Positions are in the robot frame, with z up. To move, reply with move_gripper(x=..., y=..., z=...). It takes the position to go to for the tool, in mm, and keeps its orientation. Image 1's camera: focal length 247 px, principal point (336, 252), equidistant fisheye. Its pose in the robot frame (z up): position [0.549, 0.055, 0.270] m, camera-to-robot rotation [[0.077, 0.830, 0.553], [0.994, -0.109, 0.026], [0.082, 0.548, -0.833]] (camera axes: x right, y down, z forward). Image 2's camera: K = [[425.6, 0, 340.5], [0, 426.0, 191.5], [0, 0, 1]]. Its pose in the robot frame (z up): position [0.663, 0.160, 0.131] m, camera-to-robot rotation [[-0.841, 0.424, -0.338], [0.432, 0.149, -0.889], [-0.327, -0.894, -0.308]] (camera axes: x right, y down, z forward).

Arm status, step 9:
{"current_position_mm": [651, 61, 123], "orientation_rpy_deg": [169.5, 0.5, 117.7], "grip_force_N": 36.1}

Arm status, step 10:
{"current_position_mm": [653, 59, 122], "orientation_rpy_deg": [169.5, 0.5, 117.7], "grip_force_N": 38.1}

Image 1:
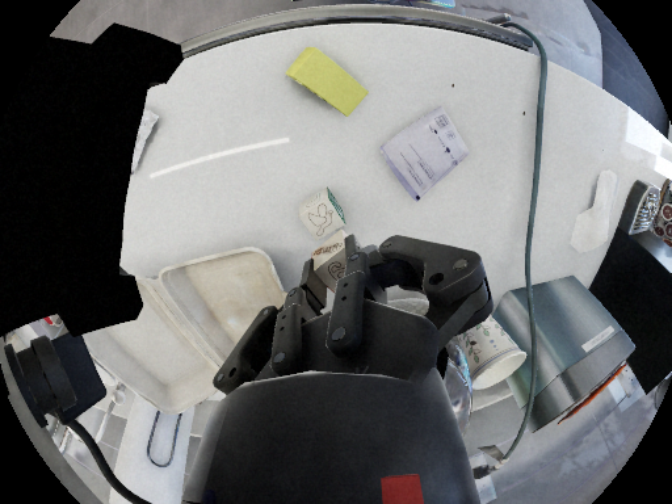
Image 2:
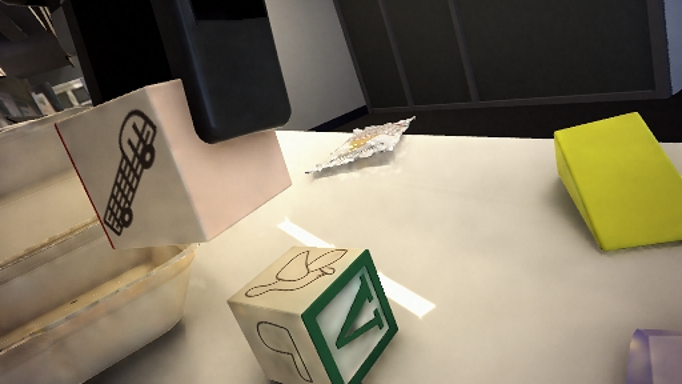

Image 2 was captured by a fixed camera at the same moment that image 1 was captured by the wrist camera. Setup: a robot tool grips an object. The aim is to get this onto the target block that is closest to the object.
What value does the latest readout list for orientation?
[169.5, 0.5, 117.7]
